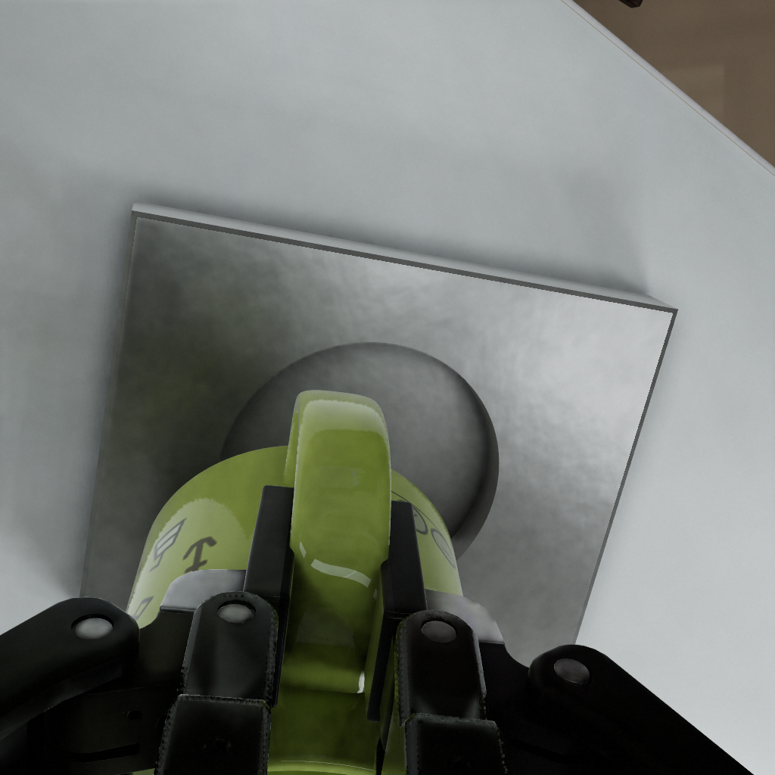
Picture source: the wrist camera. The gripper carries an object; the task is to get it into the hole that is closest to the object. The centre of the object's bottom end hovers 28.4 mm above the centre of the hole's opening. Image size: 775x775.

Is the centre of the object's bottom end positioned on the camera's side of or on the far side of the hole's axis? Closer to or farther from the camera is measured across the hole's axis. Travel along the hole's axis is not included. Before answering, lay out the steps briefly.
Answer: Leading end at [300, 574], hole at [361, 481]
Gap along the axis ≈ 28.4 mm
Pushed straight in, it lands at [288, 526]
Its miss has a component of 18.3 px away from the camera
Scale that way ≈ 3.0 px/mm
Offset = 18.3 / 3.0 = 6.1 mm
Answer: far side
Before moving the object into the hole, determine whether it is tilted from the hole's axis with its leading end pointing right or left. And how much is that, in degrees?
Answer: 11° right
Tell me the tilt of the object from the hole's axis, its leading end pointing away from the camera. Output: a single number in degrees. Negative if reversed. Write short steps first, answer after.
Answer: Leading end at [300, 574]
50 mm back along its center line: [294, 722]
If it were straight, that would be at [329, 690]
The difference has a component of 22.0 px away from the camera
At about 3.71 px/mm, that's 22.0 / 3.71 = 5.9 mm
Its tail end leans asin(5.9 / 50) = 7° that way, so its leading end points towards the camera
Answer: -7
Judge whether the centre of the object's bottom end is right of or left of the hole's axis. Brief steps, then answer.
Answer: Leading end at [300, 574], hole at [361, 481]
Gap along the axis ≈ 28.4 mm
Pushed straight in, it lands at [288, 526]
Its miss has a component of 84.2 px left
Scale that way ≈ 3.38 px/mm
Offset = 84.2 / 3.38 = 24.9 mm
Answer: left
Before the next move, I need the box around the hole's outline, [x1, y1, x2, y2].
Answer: [216, 342, 499, 606]
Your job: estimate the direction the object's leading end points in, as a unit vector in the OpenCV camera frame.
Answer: [-0.05, -0.48, 0.88]
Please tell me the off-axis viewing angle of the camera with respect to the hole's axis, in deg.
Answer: 27
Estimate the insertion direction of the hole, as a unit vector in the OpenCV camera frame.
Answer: [-0.21, -0.32, 0.92]
